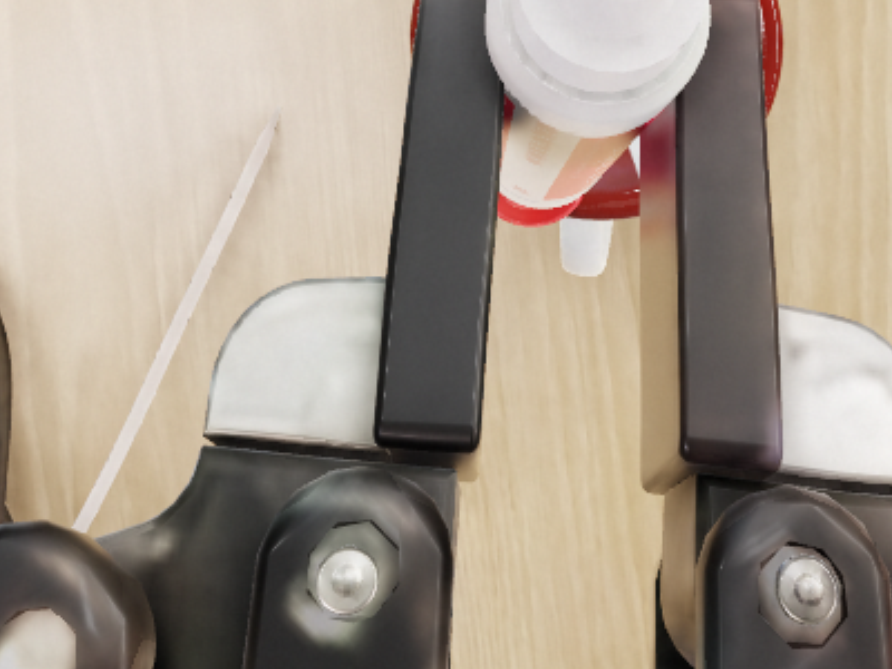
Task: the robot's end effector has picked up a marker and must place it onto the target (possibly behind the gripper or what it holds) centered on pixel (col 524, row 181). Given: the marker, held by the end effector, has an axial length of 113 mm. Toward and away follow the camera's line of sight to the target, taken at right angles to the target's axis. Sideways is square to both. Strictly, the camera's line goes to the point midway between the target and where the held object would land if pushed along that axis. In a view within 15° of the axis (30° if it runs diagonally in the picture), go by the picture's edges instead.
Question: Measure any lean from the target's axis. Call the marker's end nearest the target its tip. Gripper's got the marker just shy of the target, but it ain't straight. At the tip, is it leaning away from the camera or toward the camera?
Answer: Away

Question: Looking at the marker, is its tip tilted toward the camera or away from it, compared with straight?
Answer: away

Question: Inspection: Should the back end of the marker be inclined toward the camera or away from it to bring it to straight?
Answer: The back end should be inclined 26° away from the camera.

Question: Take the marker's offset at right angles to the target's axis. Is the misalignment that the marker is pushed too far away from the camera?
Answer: No

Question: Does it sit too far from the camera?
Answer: No.

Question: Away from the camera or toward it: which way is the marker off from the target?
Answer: toward
